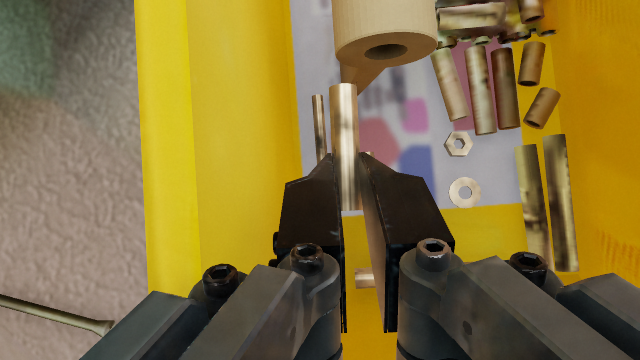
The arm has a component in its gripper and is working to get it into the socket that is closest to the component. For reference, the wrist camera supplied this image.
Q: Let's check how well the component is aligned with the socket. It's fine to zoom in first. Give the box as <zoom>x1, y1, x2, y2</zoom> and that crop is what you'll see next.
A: <zoom>230, 0, 440, 210</zoom>
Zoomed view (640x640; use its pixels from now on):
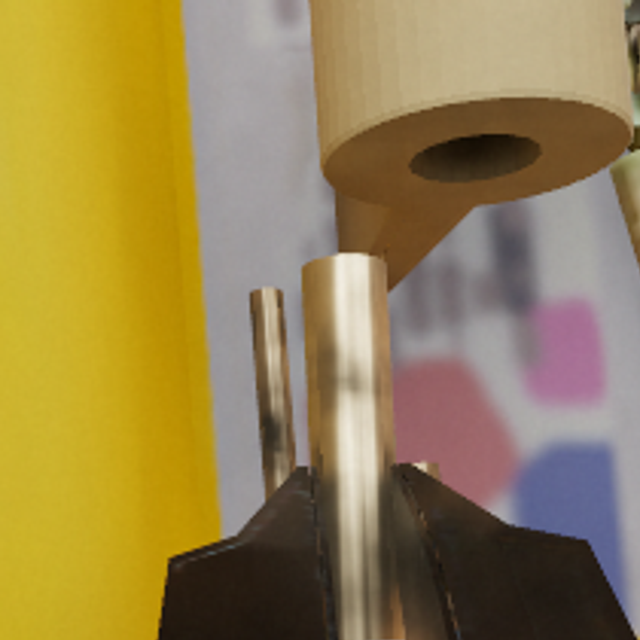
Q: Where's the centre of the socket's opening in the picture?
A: [474, 159]
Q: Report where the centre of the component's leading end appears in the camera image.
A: [343, 266]
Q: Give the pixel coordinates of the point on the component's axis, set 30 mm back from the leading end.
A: [358, 569]
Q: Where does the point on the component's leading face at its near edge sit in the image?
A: [340, 254]
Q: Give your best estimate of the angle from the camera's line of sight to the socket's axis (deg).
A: 71°
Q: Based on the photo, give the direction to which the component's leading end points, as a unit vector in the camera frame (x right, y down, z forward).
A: [-0.04, -1.00, 0.08]
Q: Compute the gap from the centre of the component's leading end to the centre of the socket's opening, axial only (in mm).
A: 10 mm
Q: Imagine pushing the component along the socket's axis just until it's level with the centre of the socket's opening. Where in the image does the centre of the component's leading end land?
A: [336, 166]
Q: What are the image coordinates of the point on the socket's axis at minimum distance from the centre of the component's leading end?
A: [482, 259]
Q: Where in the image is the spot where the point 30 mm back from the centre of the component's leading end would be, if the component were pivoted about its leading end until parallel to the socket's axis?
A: [364, 569]
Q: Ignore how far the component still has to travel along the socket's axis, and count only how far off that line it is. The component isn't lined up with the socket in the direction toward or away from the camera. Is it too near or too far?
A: Too near
